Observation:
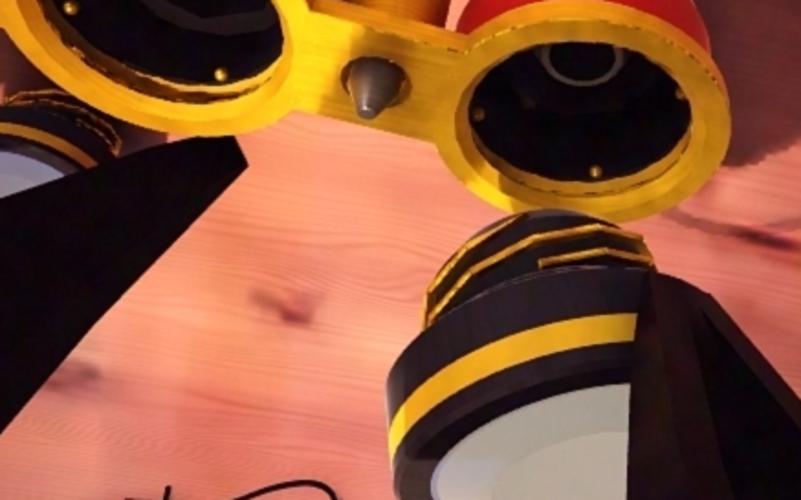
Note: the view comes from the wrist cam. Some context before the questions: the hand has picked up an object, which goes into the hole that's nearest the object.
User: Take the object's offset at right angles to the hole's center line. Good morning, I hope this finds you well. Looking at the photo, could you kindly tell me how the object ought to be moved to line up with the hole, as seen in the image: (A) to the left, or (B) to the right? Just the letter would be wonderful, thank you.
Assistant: B

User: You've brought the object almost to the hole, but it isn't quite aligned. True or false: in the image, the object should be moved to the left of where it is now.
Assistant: False

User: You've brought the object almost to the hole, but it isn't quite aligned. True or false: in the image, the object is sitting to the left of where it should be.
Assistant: True

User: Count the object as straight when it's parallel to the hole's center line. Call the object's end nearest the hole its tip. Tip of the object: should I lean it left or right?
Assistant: Right.

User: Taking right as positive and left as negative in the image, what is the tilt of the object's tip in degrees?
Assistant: -15.2°

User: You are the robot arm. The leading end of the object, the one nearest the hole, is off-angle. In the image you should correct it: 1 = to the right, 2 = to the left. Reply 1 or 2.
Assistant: 1

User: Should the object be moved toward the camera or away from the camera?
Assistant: toward the camera

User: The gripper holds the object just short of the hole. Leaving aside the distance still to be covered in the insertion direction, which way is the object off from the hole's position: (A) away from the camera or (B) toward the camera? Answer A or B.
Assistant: A
